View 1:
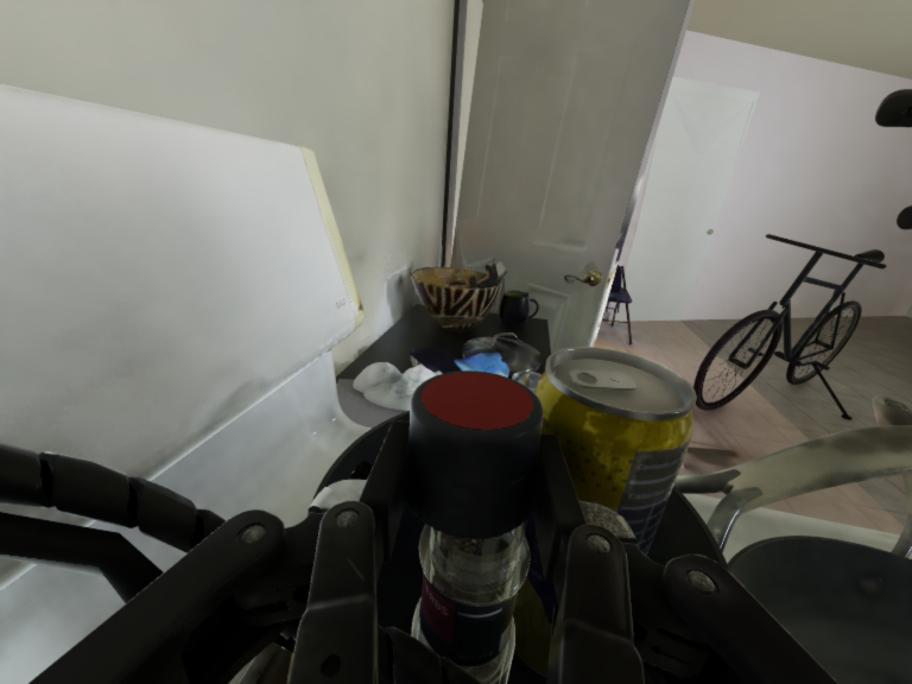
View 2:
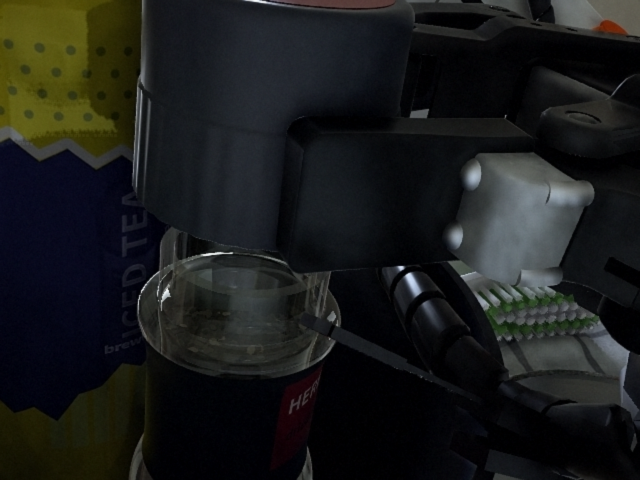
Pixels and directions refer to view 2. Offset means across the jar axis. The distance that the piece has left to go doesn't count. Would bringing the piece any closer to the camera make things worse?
Yes
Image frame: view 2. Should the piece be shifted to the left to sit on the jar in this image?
Yes
